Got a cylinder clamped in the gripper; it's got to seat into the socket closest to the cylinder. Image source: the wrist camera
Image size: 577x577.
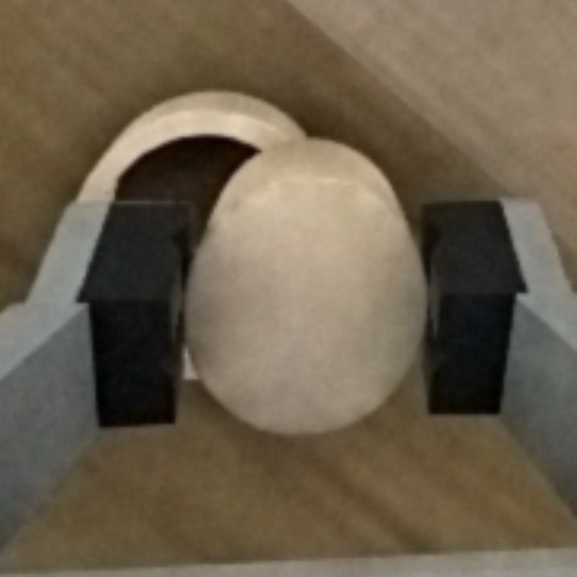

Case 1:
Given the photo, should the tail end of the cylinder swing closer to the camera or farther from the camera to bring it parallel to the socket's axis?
Farther

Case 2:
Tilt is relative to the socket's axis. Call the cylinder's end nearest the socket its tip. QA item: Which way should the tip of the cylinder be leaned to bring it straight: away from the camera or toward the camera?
The tip should be leaned 6° toward the camera.

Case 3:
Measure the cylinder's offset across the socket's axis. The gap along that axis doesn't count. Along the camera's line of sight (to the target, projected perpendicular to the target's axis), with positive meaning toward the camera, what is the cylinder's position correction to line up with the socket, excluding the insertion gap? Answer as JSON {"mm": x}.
{"mm": -3.8}

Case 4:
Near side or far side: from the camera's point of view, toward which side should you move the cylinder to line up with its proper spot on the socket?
Far side

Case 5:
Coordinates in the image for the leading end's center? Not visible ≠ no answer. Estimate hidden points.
(307, 236)

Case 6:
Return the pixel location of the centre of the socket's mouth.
(201, 244)

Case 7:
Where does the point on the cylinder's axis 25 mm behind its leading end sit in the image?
(307, 294)

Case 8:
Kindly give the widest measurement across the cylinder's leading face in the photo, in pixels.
202 px

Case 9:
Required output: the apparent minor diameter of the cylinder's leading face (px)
190 px

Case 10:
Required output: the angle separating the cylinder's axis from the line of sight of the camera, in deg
15°

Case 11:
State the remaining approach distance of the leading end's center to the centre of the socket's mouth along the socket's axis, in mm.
2.3 mm

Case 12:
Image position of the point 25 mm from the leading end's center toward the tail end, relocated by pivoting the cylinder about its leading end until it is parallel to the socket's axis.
(307, 315)

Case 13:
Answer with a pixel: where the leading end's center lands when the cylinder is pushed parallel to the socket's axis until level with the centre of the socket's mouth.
(306, 230)

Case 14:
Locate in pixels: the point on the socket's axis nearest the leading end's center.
(199, 250)

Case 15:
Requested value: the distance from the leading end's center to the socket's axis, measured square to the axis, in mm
16.1 mm
